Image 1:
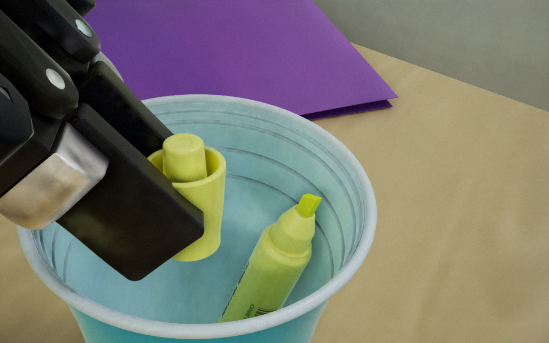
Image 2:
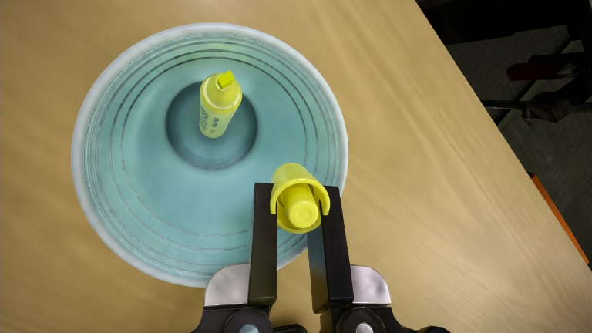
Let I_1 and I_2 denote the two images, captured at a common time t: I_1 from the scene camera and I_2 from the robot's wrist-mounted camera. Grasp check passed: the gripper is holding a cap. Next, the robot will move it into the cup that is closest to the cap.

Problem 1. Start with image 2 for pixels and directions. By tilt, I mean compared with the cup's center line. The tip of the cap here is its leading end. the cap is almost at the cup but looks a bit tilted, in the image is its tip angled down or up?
its tip is angled up.
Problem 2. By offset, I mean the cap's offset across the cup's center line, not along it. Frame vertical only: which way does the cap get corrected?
Toward the top
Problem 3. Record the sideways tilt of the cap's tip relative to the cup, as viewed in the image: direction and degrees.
Right, 8.8°
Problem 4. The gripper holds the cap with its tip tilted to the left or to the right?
The tip is tilted to the right.
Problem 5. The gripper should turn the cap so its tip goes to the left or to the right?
So the tip goes to the left.
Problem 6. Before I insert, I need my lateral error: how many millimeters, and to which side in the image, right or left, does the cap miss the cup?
22.7 mm, right
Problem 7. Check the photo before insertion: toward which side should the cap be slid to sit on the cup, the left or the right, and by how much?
The left, 22.7 mm
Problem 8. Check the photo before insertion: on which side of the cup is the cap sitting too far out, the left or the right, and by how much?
The right, 22.7 mm
